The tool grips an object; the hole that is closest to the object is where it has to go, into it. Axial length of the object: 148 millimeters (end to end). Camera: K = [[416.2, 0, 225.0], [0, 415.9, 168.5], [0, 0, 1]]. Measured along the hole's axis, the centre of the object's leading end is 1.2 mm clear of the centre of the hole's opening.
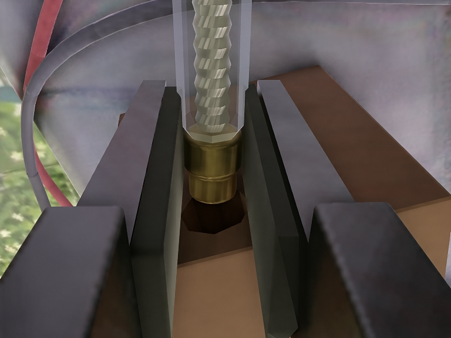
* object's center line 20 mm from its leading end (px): x=212, y=97
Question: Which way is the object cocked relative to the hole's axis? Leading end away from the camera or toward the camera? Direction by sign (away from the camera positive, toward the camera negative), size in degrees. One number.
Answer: -1
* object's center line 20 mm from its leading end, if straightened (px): x=187, y=102
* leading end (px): x=212, y=193
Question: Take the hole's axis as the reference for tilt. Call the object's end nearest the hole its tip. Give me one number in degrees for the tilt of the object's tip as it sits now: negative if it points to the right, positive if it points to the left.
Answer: +13°
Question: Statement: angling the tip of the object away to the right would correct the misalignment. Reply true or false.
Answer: true
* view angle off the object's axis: 56°
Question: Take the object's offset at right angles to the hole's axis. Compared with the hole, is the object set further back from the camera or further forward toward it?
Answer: Further back
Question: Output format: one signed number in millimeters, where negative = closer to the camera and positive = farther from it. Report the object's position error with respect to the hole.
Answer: 3.4
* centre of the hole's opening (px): x=214, y=209
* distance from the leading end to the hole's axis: 3.4 mm
